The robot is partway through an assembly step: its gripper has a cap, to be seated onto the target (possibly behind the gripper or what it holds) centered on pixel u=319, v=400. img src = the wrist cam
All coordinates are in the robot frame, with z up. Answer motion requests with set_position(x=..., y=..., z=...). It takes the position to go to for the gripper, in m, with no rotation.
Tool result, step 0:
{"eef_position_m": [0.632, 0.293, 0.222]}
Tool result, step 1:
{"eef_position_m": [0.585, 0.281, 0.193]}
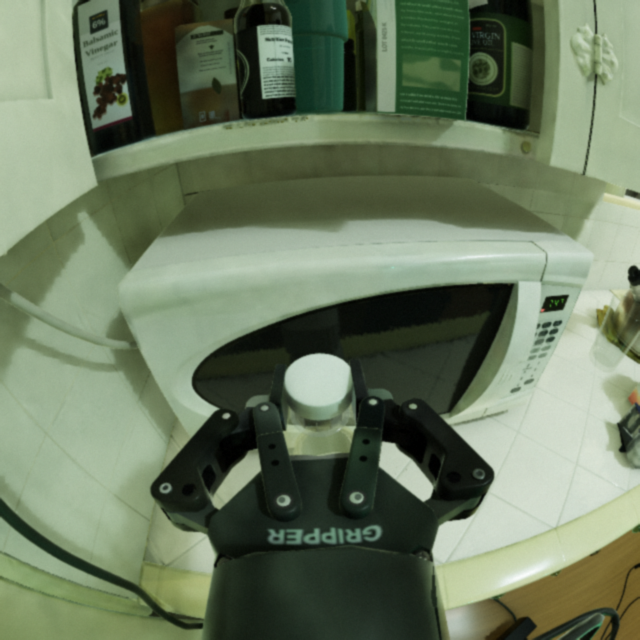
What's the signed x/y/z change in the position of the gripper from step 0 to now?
[-0.047, -0.012, -0.029]
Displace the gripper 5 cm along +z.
set_position(x=0.585, y=0.281, z=0.243)
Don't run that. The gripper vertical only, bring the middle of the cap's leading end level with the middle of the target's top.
set_position(x=0.585, y=0.281, z=0.179)
